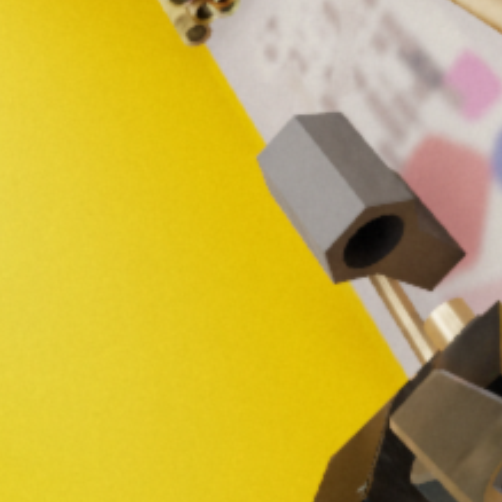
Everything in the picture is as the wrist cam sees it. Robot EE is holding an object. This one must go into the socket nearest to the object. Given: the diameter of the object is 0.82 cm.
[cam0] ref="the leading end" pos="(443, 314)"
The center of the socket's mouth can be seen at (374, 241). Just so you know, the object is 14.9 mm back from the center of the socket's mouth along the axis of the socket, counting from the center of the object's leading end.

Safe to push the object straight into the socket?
No. Swing the object's tail end 5° to the near side, pivoting on its leading end. Shift the object 1.8 mm left and 8.0 mm to the near side. Then slide it straight in.
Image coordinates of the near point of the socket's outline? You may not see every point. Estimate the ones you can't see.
(361, 226)
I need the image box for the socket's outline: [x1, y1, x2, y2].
[343, 214, 404, 268]
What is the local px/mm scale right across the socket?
5.9
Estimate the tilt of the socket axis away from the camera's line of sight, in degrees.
58°
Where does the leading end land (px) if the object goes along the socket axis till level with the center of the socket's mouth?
(396, 254)
